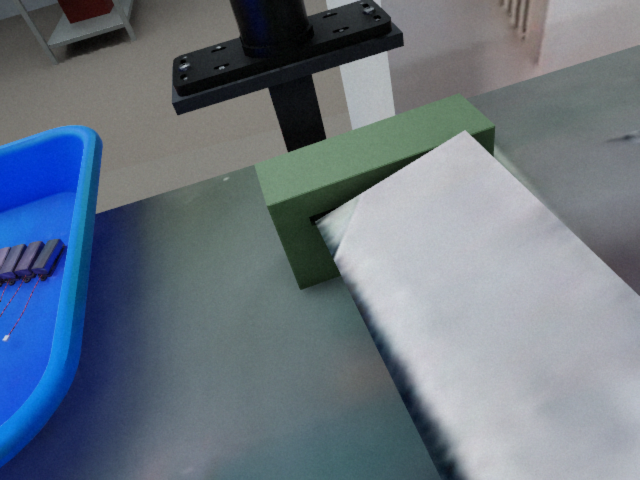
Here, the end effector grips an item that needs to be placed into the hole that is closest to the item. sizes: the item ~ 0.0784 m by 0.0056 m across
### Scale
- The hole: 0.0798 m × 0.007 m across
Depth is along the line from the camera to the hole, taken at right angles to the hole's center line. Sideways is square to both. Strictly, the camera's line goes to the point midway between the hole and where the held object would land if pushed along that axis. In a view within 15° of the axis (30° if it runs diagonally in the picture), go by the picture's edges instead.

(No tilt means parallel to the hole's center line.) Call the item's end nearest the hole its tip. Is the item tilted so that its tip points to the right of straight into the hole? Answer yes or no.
no
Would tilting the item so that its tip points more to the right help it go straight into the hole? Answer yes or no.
yes
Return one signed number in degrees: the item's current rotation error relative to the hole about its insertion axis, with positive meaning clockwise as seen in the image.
-14
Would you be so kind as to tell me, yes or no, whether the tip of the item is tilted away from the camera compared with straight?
No
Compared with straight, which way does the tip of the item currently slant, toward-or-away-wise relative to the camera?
Toward the camera
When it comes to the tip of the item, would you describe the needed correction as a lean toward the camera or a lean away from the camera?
Away
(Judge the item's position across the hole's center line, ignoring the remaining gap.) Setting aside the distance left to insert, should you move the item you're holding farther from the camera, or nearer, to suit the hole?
Farther
